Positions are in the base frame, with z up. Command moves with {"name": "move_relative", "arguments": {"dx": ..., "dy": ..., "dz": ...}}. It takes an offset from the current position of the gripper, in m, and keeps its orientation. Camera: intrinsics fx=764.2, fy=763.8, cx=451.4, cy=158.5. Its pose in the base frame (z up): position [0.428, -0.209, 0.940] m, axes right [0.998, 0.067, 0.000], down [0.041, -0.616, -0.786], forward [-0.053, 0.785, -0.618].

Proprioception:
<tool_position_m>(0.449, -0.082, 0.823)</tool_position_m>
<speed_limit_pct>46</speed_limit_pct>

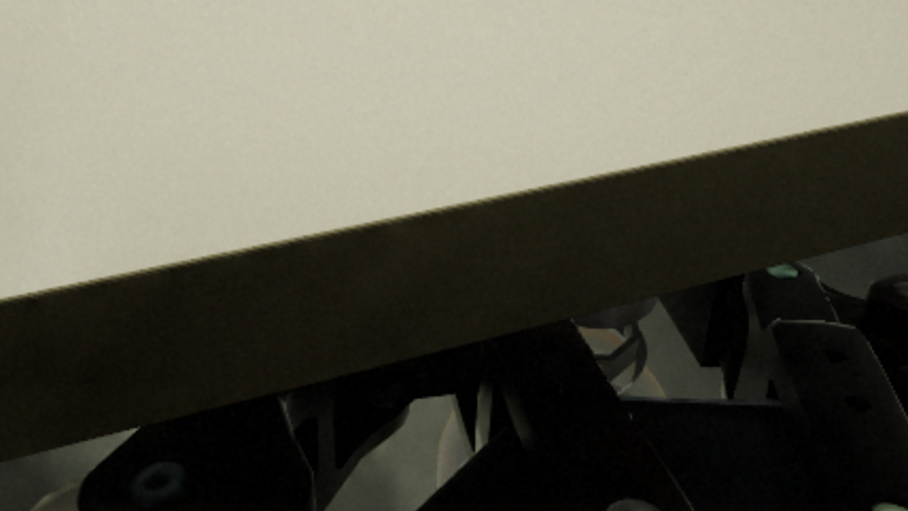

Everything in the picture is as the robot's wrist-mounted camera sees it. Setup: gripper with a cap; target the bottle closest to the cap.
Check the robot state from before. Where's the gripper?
(0.449, -0.082, 0.823)
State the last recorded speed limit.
46%
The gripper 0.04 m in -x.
{"name": "move_relative", "arguments": {"dx": -0.040, "dy": 0.000, "dz": 0.000}}
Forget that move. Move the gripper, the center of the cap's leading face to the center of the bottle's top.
{"name": "move_relative", "arguments": {"dx": -0.001, "dy": -0.005, "dz": -0.006}}
